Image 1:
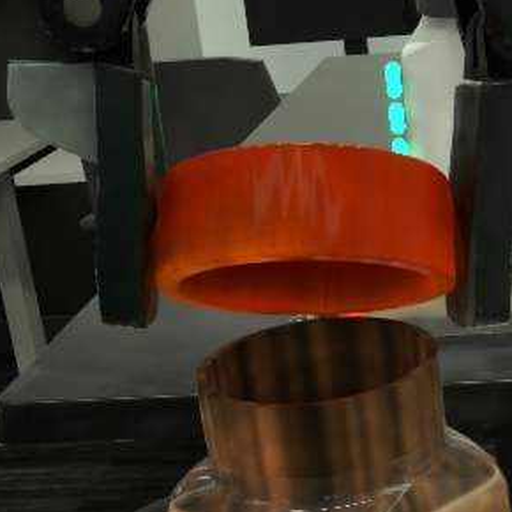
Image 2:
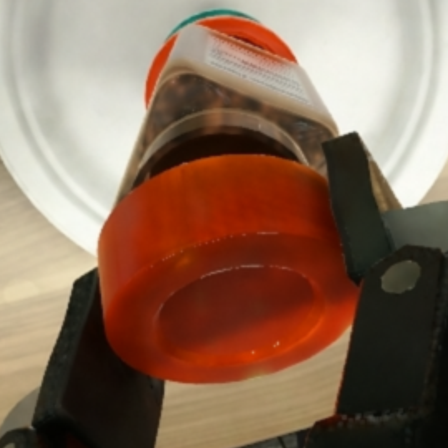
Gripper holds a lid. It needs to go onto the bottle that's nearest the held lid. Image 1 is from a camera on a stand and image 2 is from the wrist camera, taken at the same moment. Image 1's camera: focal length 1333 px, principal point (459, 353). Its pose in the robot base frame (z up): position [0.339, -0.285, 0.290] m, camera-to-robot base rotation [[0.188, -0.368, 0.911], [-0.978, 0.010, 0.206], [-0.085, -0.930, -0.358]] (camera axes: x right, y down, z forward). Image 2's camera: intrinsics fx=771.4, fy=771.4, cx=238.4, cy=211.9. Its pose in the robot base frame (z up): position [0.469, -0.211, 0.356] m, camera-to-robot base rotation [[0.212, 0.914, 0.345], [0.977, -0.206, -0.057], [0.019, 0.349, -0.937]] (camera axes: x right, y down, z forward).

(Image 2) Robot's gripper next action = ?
Swing the lid's tail end 9.1° to the left and 28.6° toward the viewer, pivoting on its leading end. Then guide it straight on.
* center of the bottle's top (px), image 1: (317, 358)
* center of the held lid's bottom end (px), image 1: (308, 288)
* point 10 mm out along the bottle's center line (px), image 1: (309, 296)
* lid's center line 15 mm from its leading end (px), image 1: (306, 191)
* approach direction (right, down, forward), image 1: [0.09, 0.93, 0.36]
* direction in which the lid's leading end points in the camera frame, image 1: [0.03, 0.99, -0.15]
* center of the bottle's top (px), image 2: (223, 220)
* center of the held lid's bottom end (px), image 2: (223, 243)
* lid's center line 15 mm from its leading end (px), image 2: (238, 313)
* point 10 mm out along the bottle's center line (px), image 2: (223, 240)
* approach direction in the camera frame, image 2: [-0.02, -0.35, 0.94]
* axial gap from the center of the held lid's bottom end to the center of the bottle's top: 11 mm
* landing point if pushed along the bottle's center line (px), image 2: (223, 220)
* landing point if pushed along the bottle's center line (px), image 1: (317, 358)

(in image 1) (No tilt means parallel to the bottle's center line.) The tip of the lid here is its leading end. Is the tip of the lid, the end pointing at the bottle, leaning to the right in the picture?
No

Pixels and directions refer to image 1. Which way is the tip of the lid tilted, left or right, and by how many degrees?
Left, 6.6 degrees
